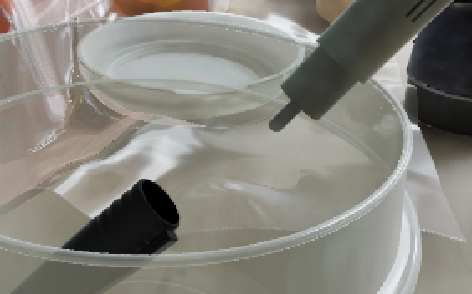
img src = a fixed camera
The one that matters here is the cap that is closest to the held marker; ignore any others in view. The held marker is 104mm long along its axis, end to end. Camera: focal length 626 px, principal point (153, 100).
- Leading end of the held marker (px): (270, 130)
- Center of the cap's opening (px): (160, 202)
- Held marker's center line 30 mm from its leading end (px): (398, 4)
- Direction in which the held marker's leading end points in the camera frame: [-0.64, 0.70, 0.32]
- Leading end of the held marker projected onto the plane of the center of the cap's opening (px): (156, 220)
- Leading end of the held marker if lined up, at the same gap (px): (268, 115)
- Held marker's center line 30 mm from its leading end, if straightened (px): (411, 18)
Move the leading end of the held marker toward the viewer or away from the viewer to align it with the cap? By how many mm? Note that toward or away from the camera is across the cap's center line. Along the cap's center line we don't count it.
Away, 7 mm
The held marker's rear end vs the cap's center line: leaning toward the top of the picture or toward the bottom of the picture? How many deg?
Up, 6°
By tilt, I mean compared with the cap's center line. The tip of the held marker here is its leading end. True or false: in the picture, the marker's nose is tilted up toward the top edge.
False
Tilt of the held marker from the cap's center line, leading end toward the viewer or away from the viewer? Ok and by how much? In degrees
Away, 3°
